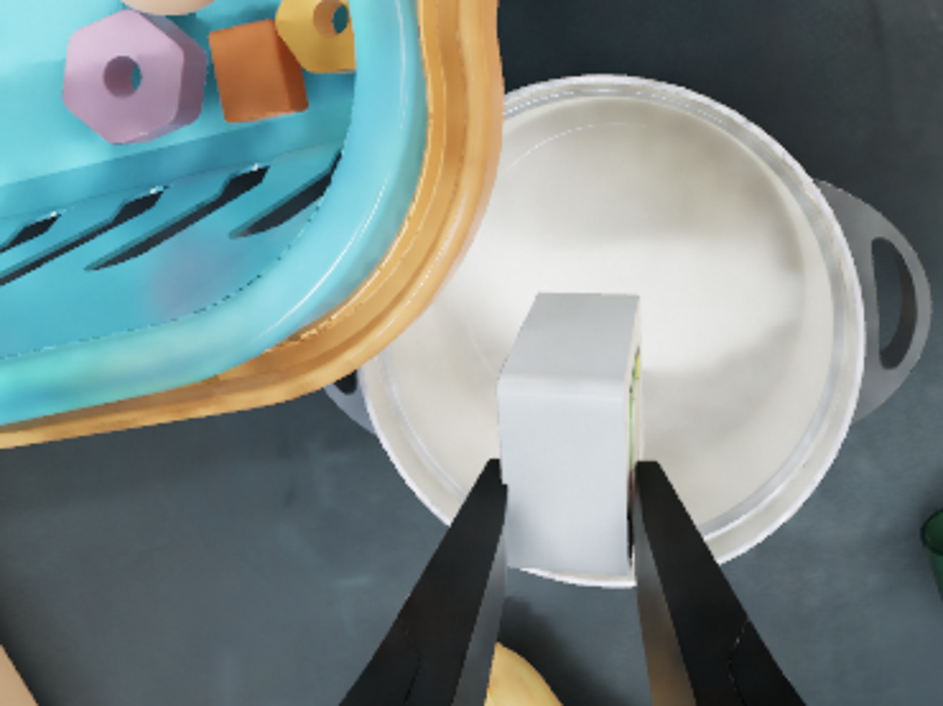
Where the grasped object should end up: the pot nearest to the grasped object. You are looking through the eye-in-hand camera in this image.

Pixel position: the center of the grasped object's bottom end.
[592, 370]

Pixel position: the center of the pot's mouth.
[601, 332]

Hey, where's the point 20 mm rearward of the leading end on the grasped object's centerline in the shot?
[578, 426]

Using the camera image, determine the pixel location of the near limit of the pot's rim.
[669, 90]

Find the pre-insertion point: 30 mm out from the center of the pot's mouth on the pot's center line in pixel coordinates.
[587, 379]

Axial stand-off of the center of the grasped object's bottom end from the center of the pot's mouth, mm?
10 mm

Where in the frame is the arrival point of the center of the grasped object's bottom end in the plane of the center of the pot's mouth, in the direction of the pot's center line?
[596, 355]

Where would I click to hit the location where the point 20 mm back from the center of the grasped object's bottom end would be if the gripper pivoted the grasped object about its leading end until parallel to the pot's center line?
[582, 406]

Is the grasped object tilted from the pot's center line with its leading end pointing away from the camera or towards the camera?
Towards

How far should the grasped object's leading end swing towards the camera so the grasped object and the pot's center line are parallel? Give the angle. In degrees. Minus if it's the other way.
-11

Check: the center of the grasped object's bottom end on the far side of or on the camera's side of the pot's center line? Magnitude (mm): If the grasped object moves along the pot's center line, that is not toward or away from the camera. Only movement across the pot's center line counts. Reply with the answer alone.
5 mm to the far side

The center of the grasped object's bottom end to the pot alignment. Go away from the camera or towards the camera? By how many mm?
5 mm towards

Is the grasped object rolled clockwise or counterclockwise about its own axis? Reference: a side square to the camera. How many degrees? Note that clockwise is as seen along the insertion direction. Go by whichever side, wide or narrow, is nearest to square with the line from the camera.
15 degrees counterclockwise

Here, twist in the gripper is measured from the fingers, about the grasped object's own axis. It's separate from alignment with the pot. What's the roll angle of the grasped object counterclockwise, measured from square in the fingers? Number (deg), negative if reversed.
4
